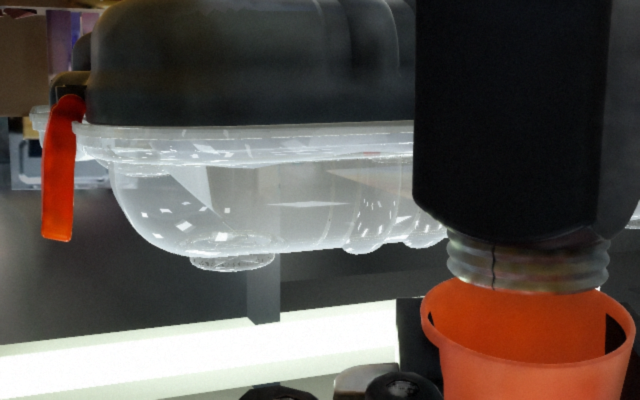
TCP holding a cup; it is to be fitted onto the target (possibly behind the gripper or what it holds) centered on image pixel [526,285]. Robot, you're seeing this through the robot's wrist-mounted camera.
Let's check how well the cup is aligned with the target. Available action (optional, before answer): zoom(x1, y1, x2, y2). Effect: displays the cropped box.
zoom(280, 40, 640, 400)
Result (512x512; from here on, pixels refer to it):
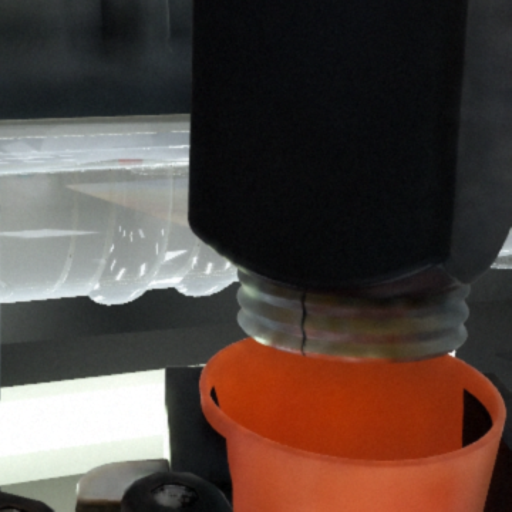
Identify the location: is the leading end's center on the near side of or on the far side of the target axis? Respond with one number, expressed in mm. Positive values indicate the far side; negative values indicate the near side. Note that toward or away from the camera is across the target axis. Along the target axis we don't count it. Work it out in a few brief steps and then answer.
Leading end at [348, 384], target at [350, 349]
Gap along the axis ≈ 4.0 mm
Pushed straight on, it lands at [349, 355]
Its miss has a component of 6.2 px to the near side
Scale that way ≈ 1.97 px/mm
Offset = 6.2 / 1.97 = 3.1 mm
Answer: -3.1
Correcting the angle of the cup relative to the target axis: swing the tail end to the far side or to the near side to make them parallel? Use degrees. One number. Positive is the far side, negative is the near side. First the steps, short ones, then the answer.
Leading end at [348, 384]
10 mm back along its center line: [344, 448]
If it were straight, that would be at [344, 453]
The difference has a component of 3.7 px to the far side
At about 2.58 px/mm, that's 3.7 / 2.58 = 1.4 mm
Its tail end leans asin(1.4 / 10) = 8° that way, so its leading end points to the near side
Answer: -8
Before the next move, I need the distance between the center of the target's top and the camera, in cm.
15.4 cm
